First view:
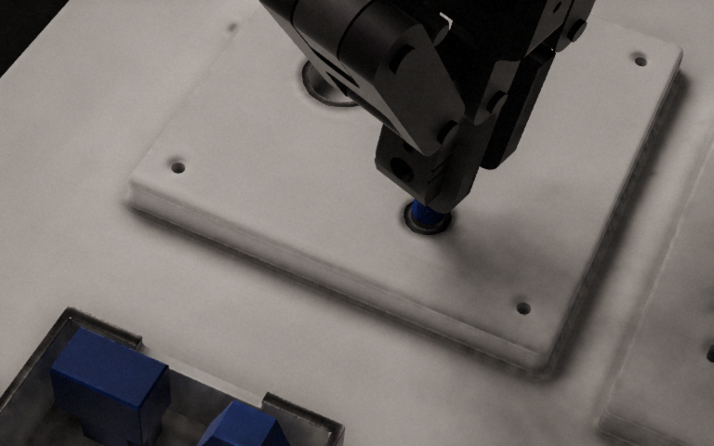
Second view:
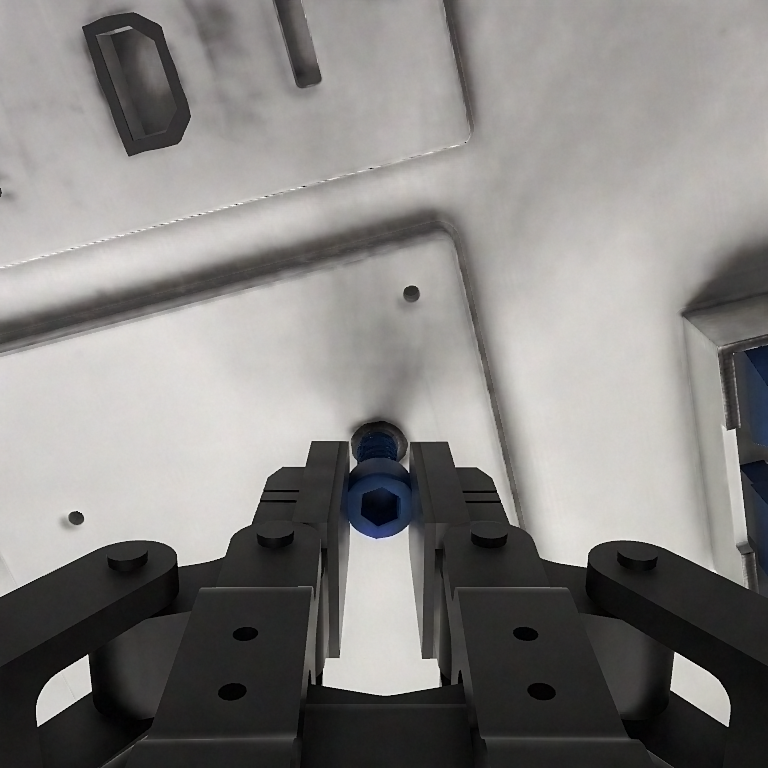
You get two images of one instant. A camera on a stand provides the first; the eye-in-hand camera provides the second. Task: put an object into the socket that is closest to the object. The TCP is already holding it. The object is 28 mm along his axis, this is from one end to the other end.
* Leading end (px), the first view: [428, 211]
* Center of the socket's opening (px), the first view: [427, 216]
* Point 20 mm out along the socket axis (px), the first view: [436, 161]
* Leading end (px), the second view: [377, 449]
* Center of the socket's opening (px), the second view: [378, 446]
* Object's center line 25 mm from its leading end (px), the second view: [379, 499]
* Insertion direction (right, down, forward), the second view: [-0.02, -0.38, 0.92]
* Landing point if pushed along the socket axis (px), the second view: [377, 447]
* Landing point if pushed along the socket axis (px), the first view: [427, 214]

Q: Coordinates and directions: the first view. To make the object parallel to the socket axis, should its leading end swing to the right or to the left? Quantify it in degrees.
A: Right, 5°

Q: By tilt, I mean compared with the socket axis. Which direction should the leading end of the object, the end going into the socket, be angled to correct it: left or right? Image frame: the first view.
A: right
